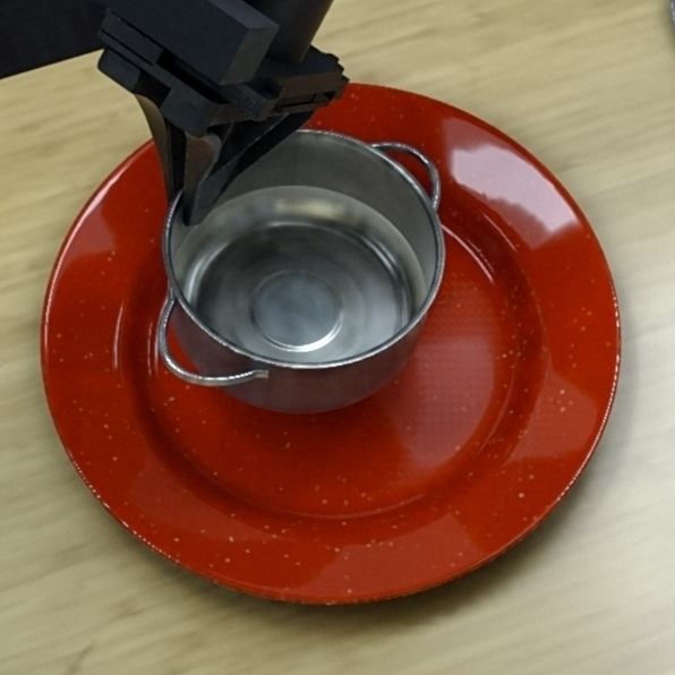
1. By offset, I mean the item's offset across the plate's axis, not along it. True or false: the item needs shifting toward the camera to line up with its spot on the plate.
True

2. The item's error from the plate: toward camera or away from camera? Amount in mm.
Away from camera, 6.0 mm.

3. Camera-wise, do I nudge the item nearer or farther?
nearer

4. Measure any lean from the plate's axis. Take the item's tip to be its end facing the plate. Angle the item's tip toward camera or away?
away

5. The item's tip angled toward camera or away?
toward

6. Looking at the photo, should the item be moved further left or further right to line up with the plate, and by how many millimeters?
Further right, 16.2 mm

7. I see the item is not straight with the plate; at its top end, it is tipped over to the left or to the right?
It is tipped to the right.

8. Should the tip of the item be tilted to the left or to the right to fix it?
The tip should be tilted to the right.

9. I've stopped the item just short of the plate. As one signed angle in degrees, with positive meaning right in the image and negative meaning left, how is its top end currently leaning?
4°
